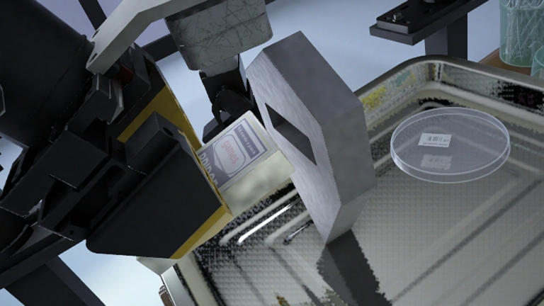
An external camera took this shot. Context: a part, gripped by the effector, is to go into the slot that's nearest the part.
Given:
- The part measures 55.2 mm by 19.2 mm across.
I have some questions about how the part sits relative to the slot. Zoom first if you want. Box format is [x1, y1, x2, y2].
[160, 50, 340, 230]
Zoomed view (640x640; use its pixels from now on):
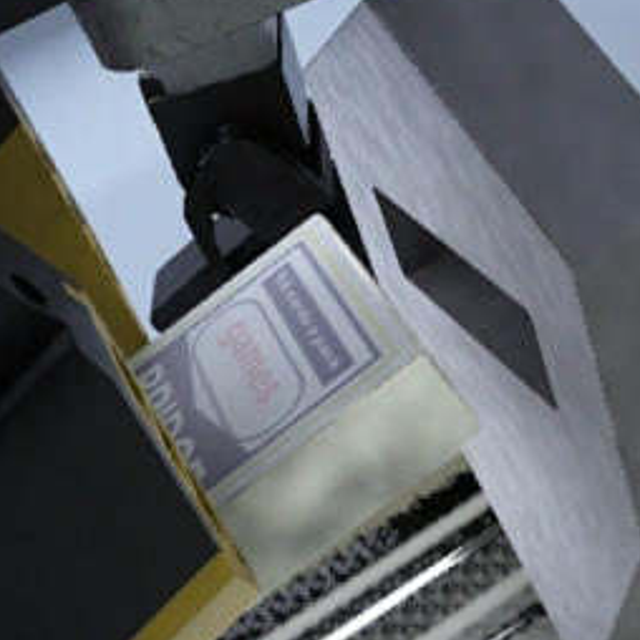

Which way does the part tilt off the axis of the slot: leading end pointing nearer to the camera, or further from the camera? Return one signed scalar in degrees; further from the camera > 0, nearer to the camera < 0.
-14

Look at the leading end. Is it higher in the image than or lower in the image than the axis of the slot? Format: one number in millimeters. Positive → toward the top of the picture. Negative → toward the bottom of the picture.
2.1

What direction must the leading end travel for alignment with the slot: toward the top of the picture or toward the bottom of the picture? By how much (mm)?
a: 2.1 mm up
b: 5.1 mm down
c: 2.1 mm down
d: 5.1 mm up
c

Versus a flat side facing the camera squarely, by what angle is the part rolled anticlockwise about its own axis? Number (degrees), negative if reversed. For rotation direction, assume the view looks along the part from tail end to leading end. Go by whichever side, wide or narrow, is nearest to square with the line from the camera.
-33

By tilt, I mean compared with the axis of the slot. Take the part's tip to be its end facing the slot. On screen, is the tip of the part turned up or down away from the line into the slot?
up

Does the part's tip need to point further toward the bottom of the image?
Yes

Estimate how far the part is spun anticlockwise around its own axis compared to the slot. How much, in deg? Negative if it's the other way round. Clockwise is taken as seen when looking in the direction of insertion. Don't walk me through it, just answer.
2
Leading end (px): [396, 310]
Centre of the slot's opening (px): [458, 291]
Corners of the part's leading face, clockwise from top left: [318, 207], [374, 279], [487, 429], [425, 349]
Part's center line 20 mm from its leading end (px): [302, 383]
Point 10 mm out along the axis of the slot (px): [408, 318]
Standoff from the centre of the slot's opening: 11.4 mm
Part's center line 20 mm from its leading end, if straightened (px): [292, 367]
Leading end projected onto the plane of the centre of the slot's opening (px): [454, 279]
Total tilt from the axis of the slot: 16 deg
